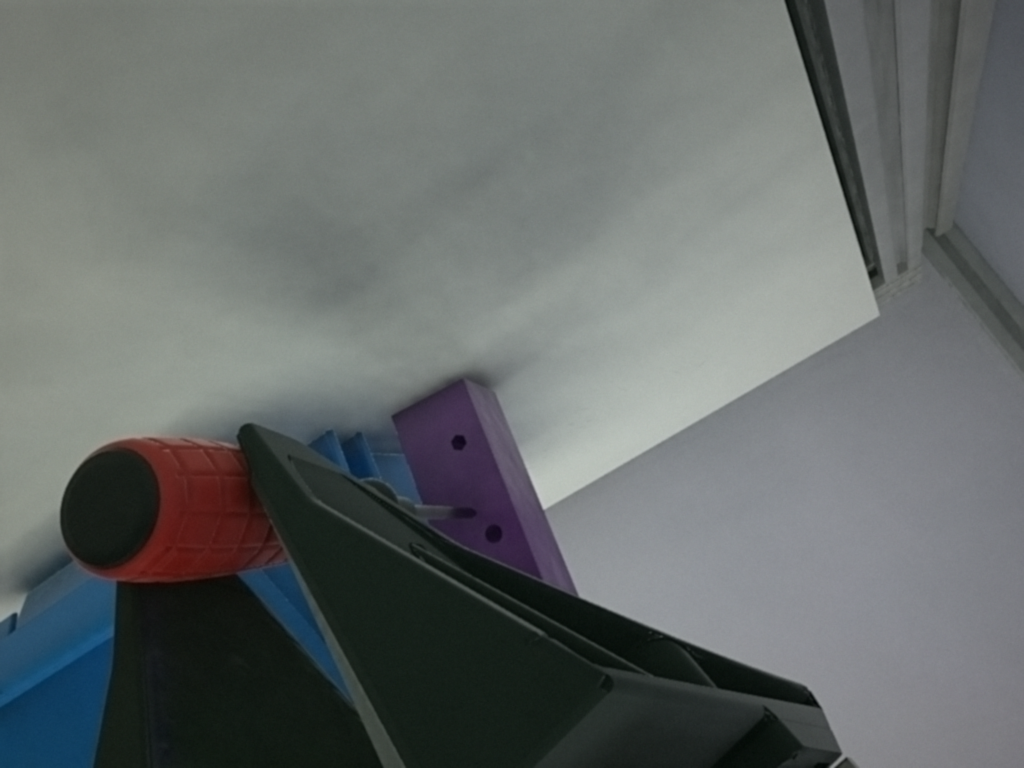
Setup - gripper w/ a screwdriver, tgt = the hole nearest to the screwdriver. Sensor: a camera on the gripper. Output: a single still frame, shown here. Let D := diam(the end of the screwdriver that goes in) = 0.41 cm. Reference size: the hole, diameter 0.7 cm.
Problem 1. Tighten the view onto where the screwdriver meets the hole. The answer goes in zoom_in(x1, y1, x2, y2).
zoom_in(420, 450, 520, 550)
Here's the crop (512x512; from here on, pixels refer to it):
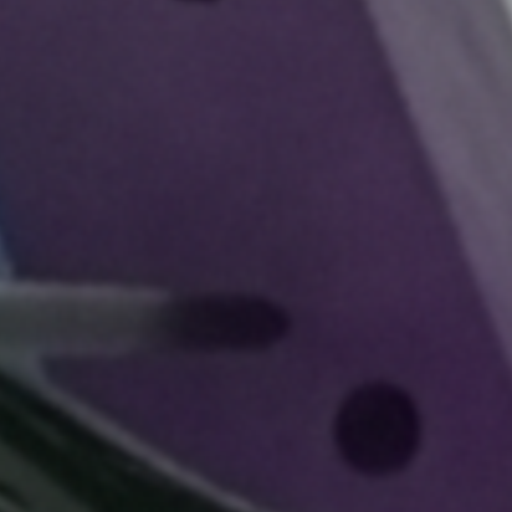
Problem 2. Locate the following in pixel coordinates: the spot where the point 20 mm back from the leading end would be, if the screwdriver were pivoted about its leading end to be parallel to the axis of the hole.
(168, 327)
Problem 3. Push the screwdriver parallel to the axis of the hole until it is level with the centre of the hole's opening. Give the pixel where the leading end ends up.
(293, 323)
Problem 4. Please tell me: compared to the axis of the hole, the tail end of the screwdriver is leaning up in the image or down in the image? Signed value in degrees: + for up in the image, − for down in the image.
1
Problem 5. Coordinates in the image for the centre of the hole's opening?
(377, 429)
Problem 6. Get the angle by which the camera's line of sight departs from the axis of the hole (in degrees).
21
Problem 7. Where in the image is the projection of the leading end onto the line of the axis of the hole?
(366, 430)
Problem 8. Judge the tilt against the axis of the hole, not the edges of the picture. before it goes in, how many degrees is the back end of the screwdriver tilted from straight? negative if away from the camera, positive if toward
+4°
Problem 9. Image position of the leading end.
(281, 323)
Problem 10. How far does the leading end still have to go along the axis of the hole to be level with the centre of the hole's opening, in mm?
2.3 mm
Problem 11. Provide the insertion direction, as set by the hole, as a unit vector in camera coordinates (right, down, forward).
[0.33, 0.17, 0.93]
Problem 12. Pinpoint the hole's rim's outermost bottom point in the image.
(380, 478)
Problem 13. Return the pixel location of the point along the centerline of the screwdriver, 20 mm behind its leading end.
(188, 322)
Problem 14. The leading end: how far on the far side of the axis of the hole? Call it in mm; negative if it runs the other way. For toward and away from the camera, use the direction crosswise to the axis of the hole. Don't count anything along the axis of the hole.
6.1
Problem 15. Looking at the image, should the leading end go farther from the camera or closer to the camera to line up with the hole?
Closer
